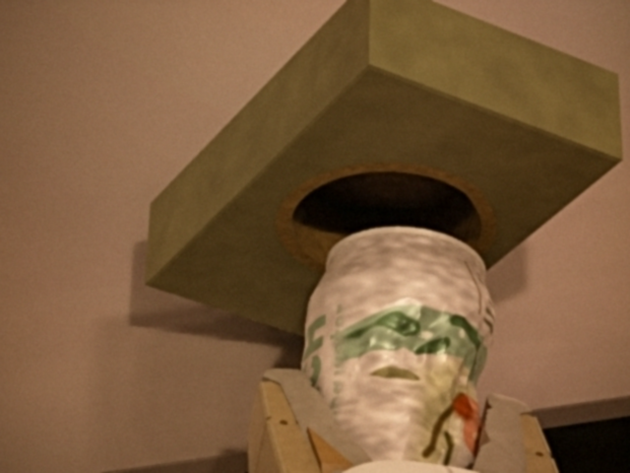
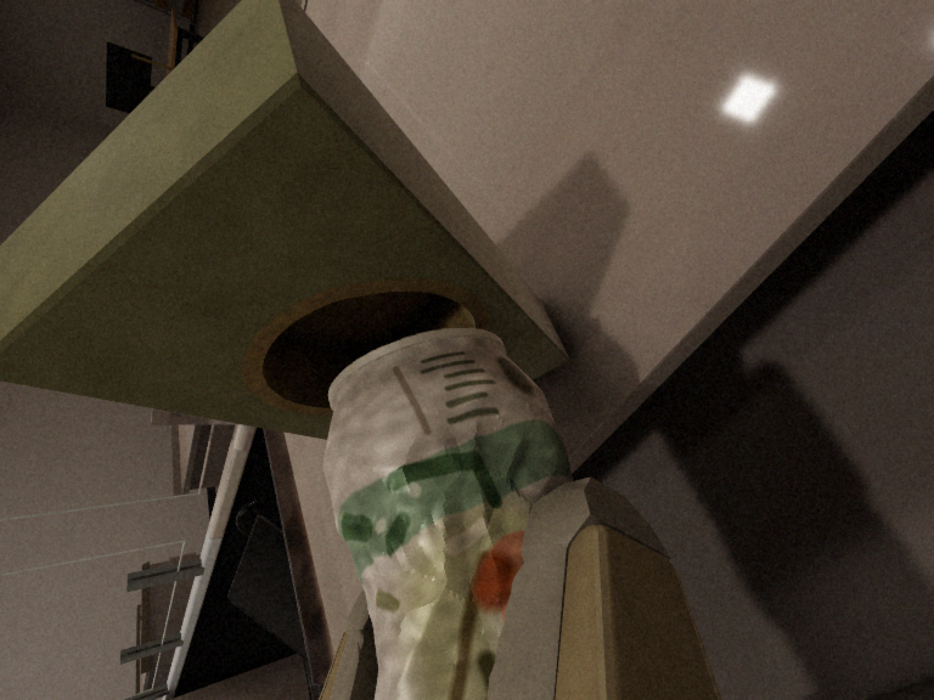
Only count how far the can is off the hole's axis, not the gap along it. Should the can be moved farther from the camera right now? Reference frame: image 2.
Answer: Yes
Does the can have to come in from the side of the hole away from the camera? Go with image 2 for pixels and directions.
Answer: No
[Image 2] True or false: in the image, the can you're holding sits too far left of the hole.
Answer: False
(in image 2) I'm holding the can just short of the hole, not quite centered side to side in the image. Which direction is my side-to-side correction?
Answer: Leftward.
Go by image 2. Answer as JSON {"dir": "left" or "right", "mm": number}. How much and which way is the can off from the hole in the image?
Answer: {"dir": "right", "mm": 11.2}
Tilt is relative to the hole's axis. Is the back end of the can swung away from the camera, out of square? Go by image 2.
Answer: Yes
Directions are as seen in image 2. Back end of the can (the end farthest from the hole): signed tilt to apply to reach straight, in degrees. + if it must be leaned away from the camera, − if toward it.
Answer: -4°
